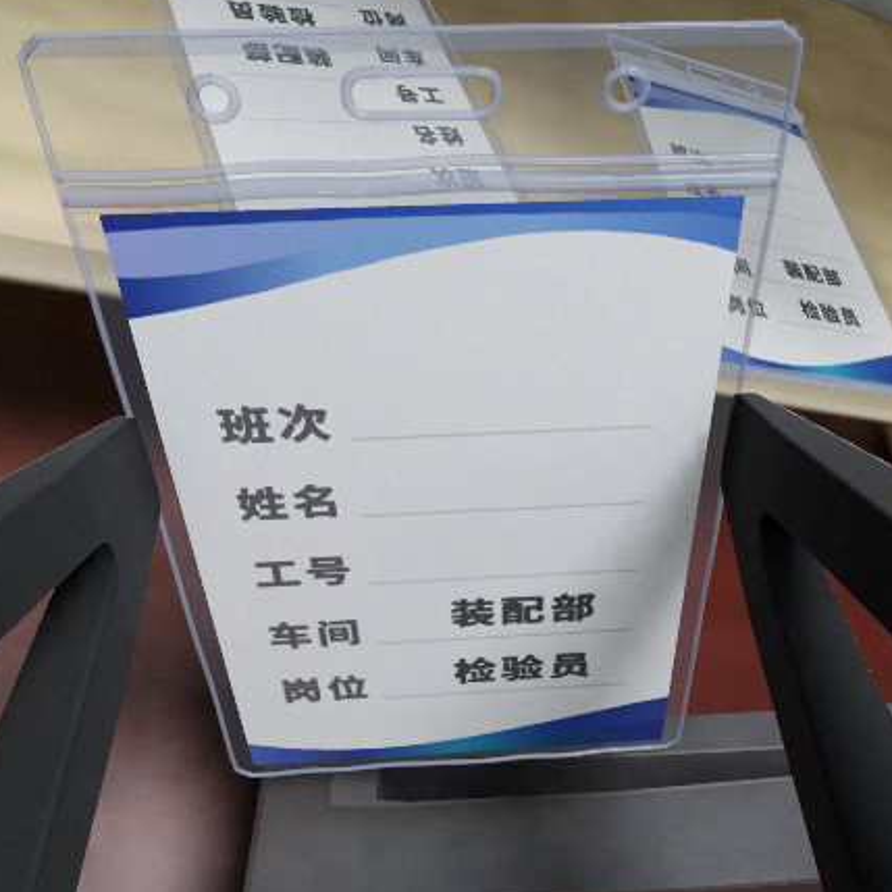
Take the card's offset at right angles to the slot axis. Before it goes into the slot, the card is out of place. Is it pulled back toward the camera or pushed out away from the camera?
Pulled back

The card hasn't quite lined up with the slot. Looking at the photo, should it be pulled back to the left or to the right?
It should be pulled back to the right.

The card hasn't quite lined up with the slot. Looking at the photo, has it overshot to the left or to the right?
It has overshot to the left.

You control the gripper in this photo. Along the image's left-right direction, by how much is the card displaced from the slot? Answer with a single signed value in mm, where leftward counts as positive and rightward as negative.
+22.9 mm
